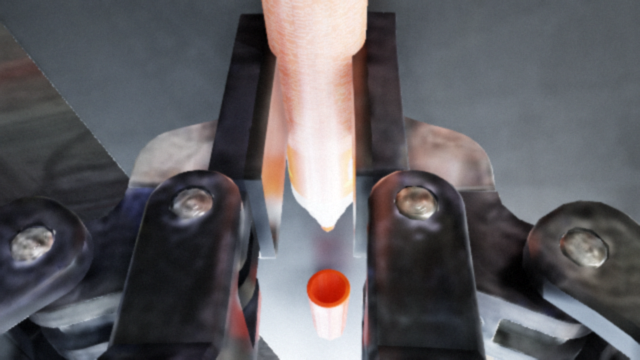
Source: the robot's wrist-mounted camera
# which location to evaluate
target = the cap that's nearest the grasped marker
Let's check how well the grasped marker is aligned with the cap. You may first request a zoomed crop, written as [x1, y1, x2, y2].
[220, 120, 440, 340]
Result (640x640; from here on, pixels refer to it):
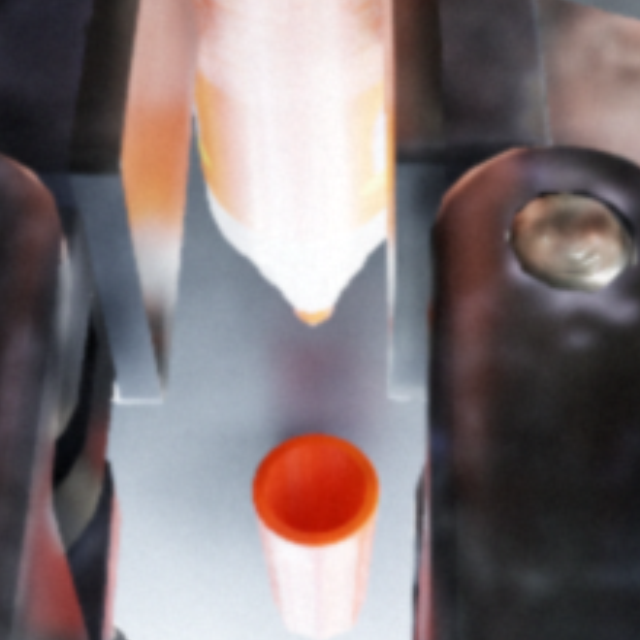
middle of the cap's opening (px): (315, 487)
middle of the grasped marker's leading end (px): (314, 318)
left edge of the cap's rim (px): (265, 489)
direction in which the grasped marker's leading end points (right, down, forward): [0.04, 0.50, 0.87]
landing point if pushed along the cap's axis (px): (320, 524)
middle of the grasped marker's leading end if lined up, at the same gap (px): (308, 279)
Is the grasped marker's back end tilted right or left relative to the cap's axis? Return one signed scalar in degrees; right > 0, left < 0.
-1
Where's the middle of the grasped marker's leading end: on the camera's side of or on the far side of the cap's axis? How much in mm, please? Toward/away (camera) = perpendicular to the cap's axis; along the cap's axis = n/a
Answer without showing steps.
4.6 mm to the camera's side
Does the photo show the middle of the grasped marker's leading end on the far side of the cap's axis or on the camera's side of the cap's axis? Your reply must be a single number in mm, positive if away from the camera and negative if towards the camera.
-4.6
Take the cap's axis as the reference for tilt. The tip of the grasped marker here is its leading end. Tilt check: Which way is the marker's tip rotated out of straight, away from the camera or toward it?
The tip is rotated 10° away from the camera.
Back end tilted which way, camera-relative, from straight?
Toward the camera.
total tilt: 10°
